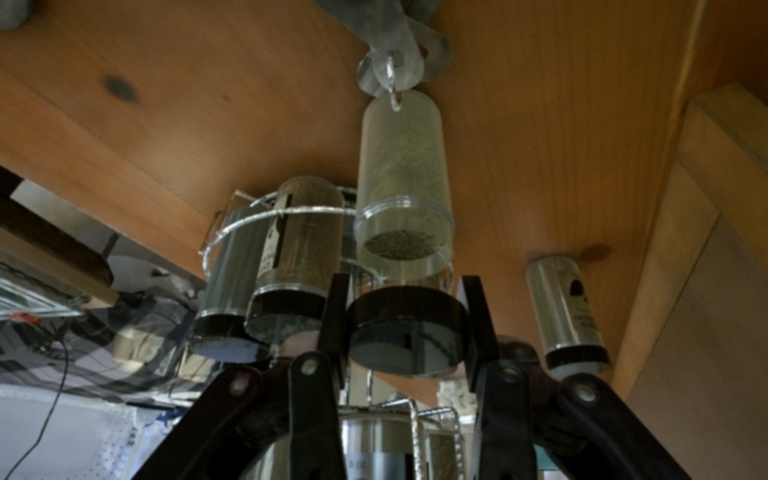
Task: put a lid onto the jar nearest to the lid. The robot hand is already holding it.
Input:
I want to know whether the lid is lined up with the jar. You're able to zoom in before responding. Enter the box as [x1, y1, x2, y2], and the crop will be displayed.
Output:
[290, 180, 480, 370]
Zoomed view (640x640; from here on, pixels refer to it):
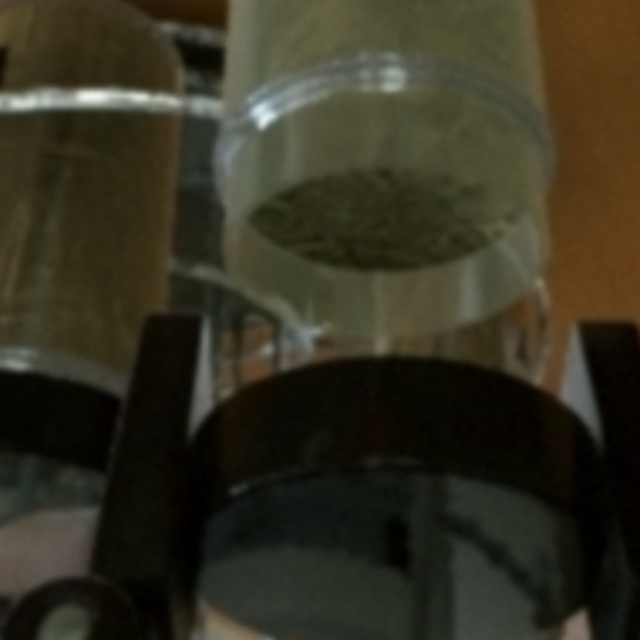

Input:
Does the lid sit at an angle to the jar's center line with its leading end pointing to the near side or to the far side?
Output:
Far side

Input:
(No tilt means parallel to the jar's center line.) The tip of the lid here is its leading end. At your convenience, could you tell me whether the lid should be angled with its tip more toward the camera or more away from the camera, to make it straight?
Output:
Toward
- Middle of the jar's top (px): (385, 258)
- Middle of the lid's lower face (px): (391, 470)
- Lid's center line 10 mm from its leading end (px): (392, 555)
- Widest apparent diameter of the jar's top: 330 px
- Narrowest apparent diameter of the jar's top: 178 px
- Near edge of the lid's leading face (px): (389, 352)
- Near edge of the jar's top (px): (383, 159)
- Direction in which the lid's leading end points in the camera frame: [0.04, -0.74, 0.67]
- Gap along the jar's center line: 28 mm
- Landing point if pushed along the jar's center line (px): (387, 259)
